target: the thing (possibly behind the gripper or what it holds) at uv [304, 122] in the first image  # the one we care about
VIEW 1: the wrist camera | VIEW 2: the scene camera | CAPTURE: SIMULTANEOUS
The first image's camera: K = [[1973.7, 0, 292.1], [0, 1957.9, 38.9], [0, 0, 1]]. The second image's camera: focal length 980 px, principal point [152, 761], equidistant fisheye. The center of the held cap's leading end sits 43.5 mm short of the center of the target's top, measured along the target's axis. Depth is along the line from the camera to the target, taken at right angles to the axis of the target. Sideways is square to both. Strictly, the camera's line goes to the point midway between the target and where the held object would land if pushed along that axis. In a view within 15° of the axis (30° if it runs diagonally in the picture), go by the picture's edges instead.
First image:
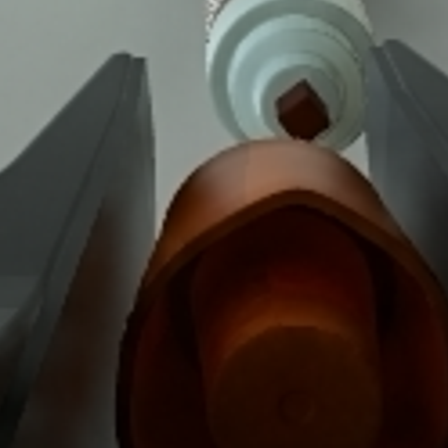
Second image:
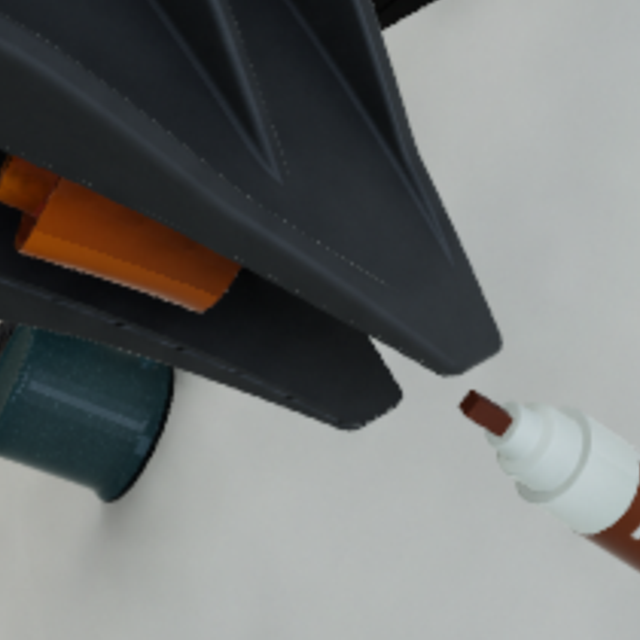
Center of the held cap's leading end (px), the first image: [276, 249]
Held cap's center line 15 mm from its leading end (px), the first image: [284, 322]
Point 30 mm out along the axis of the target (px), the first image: [322, 213]
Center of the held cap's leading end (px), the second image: [224, 258]
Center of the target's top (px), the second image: [467, 402]
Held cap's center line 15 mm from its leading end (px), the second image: [114, 206]
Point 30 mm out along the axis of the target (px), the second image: [299, 308]
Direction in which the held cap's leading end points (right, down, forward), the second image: [0.88, 0.24, 0.42]
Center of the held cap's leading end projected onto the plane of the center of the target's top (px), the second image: [485, 402]
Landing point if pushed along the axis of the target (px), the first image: [261, 107]
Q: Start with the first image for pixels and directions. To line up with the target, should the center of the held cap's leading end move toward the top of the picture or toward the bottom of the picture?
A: Down
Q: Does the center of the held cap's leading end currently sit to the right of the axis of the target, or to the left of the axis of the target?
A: Left
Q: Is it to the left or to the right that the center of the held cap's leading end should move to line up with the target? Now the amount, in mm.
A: Right, 3.8 mm
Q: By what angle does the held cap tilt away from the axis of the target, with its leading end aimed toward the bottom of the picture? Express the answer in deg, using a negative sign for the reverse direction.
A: 0
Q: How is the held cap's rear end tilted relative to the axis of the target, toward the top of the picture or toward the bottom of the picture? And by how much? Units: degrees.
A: 0 degrees
